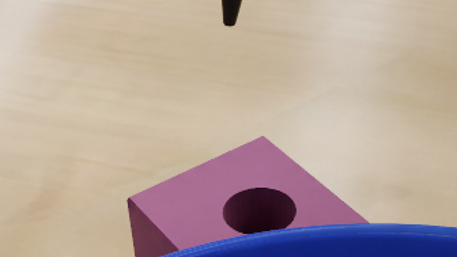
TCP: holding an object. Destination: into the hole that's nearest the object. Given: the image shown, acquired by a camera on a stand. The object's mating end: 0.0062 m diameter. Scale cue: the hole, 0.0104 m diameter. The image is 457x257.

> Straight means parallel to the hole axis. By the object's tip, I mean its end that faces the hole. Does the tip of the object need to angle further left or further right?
Further right

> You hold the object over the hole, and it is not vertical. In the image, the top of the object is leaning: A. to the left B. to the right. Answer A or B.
B

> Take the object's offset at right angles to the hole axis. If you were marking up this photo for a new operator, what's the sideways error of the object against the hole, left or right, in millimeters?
Left, 3.0 mm

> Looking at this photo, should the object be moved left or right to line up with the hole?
It should be moved right.

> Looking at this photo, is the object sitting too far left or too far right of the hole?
It's sitting too far left.
